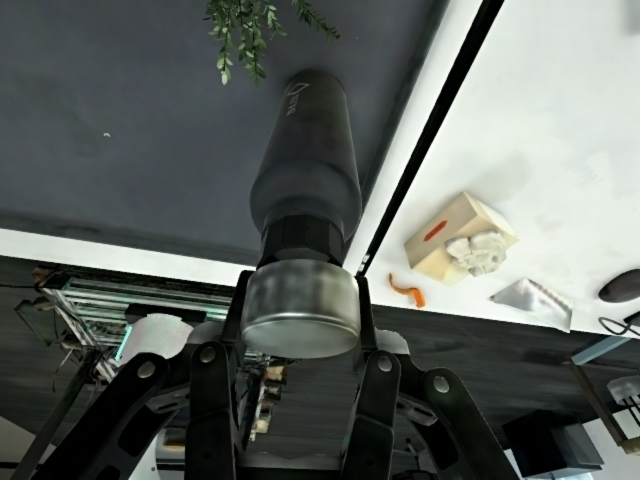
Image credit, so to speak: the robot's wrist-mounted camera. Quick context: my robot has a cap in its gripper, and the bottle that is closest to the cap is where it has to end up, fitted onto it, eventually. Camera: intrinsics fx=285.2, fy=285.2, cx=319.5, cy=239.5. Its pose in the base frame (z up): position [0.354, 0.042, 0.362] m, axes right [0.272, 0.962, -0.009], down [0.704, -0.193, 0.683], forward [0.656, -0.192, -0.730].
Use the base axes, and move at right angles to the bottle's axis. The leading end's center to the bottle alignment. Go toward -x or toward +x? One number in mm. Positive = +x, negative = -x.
4.2

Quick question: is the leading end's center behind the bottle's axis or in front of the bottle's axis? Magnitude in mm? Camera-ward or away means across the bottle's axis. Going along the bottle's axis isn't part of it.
5.3 mm in front

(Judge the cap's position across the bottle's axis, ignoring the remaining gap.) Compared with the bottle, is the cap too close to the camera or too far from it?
Too close

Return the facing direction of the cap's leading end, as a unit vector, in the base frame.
[-0.15, 0.04, -0.99]

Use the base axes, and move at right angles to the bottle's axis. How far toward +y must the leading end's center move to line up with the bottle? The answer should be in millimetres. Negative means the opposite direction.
-3.8

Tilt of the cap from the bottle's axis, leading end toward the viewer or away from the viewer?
Toward

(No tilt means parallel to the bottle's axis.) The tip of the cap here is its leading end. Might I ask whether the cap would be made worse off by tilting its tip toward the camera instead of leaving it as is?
Yes

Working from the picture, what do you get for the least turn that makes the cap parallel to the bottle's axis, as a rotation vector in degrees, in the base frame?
[-2, -8, 0]

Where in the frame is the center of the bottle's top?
[299, 275]

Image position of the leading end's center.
[303, 289]

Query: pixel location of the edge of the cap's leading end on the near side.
[306, 258]

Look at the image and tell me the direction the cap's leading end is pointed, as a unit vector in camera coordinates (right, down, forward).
[0.00, -0.79, 0.62]

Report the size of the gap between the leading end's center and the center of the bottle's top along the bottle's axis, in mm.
12.3

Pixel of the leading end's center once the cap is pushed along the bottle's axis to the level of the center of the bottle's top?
[304, 269]
